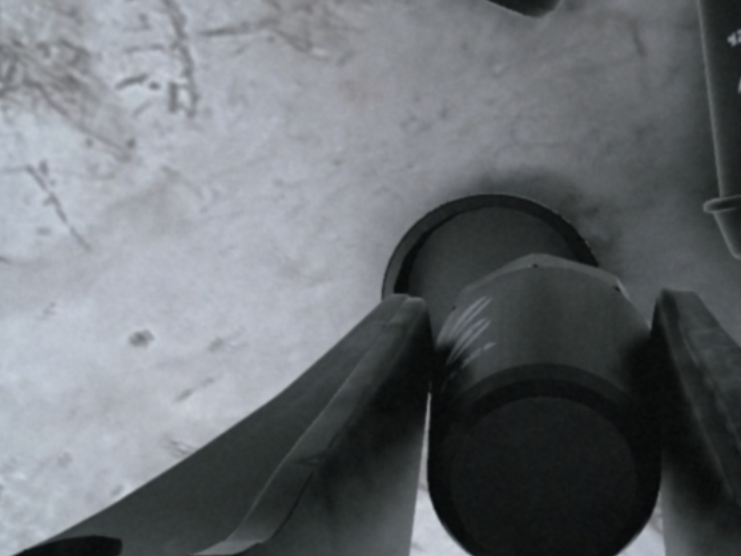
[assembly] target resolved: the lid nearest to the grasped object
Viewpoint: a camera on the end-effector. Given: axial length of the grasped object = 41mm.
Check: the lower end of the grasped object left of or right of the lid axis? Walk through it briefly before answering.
Leading end at [546, 356], lid at [493, 305]
Gap along the axis ≈ 25.1 mm
Pushed straight in, it lands at [547, 312]
Its miss has a component of 54.2 px right
Scale that way ≈ 6.17 px/mm
Offset = 54.2 / 6.17 = 8.8 mm
Final answer: right
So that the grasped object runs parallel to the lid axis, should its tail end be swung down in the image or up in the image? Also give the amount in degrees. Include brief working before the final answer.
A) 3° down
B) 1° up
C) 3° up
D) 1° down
Leading end at [546, 356]
30 mm back along its center line: [544, 441]
If it were straight, that would be at [543, 429]
The difference has a component of 12.0 px down in the image
At about 8.19 px/mm, that's 12.0 / 8.19 = 1.5 mm
Its tail end leans asin(1.5 / 30) = 3° that way, so its leading end points up in the image
Final answer: C
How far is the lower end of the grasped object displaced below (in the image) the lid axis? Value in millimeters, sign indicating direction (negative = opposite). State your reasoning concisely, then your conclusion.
Leading end at [546, 356], lid at [493, 305]
Gap along the axis ≈ 25.1 mm
Pushed straight in, it lands at [547, 312]
Its miss has a component of 7.2 px down in the image
Scale that way ≈ 5.98 px/mm
Offset = 7.2 / 5.98 = 1.2 mm
Final answer: 1.2
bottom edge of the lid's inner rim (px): [495, 401]
